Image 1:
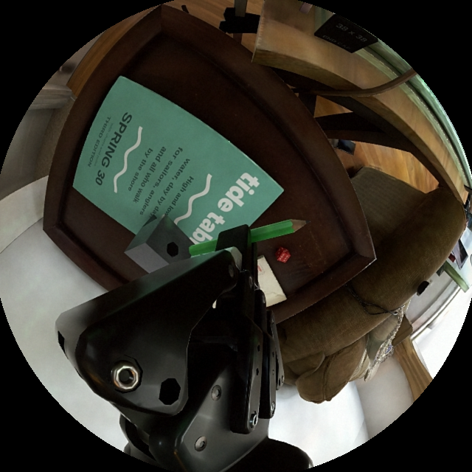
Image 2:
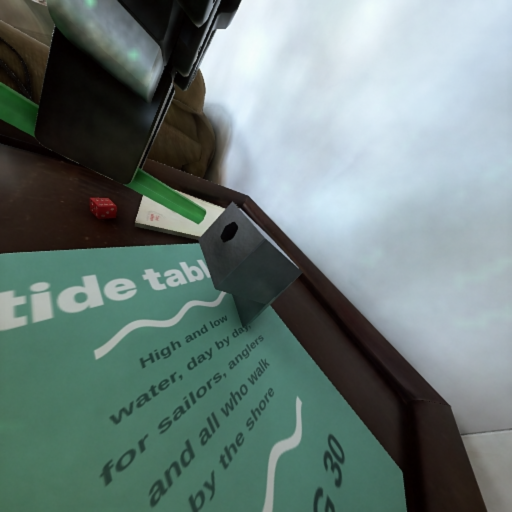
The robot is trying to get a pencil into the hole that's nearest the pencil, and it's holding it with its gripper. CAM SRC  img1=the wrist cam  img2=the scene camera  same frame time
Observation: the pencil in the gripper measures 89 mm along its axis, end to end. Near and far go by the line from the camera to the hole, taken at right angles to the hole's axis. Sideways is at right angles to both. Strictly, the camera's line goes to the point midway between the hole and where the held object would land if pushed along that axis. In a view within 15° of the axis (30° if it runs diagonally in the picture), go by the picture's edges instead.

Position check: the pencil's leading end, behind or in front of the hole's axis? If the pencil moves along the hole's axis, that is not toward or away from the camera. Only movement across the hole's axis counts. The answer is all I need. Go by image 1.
behind
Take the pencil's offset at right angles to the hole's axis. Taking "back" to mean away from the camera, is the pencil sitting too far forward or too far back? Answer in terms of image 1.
too far back
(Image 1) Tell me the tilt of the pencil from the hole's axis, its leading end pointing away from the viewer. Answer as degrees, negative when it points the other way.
-9
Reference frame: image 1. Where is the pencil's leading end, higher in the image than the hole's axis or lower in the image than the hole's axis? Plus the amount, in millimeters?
lower, 5.0 mm
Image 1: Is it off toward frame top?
No
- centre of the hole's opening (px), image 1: [172, 249]
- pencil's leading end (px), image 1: [192, 250]
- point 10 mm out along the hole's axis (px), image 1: [180, 247]
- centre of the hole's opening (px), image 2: [229, 231]
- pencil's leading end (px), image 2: [202, 217]
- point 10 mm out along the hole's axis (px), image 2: [214, 221]
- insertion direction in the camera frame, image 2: [0.56, 0.39, 0.73]
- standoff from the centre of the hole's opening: 11.4 mm
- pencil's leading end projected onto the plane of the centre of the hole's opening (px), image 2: [218, 228]
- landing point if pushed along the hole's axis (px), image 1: [183, 253]
